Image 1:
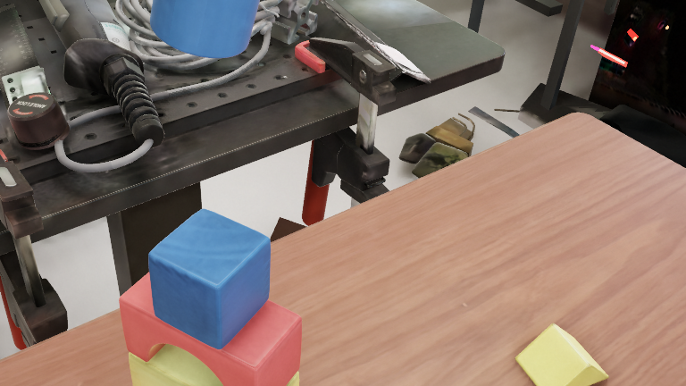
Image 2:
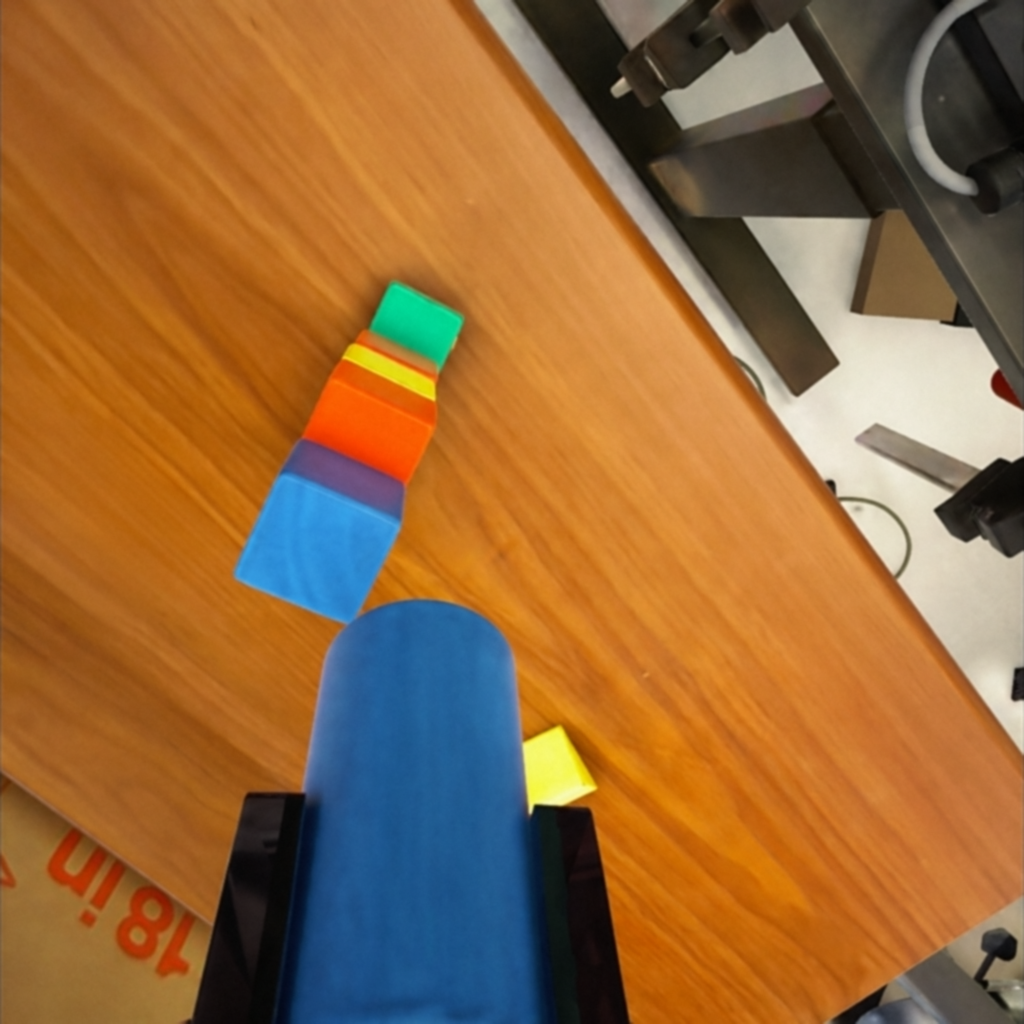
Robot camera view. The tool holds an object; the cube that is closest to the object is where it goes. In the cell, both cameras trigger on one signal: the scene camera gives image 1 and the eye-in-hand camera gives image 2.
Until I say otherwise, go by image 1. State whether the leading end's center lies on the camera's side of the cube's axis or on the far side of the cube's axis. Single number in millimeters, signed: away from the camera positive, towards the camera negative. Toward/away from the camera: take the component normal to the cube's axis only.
+25
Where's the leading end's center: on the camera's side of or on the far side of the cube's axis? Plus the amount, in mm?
Far side, 25 mm
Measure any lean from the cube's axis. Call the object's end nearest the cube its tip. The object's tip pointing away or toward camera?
away
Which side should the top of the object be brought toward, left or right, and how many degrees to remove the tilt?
Left, 12°
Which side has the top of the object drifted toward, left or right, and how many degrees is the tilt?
Right, 12°
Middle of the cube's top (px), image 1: (210, 243)
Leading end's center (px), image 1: (199, 32)
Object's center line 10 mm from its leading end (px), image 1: (205, 2)
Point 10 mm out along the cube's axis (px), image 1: (208, 220)
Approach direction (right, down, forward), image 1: [-0.07, 0.79, 0.61]
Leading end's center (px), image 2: (420, 671)
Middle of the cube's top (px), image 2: (316, 552)
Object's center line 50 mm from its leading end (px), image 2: (409, 997)
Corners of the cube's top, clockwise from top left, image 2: (278, 468), (404, 523), (351, 629), (229, 580)
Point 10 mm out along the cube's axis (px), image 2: (310, 570)
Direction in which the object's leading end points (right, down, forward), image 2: [-0.07, -0.54, 0.84]
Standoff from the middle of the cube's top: 63 mm
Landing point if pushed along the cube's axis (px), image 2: (424, 527)
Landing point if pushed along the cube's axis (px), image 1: (208, 196)
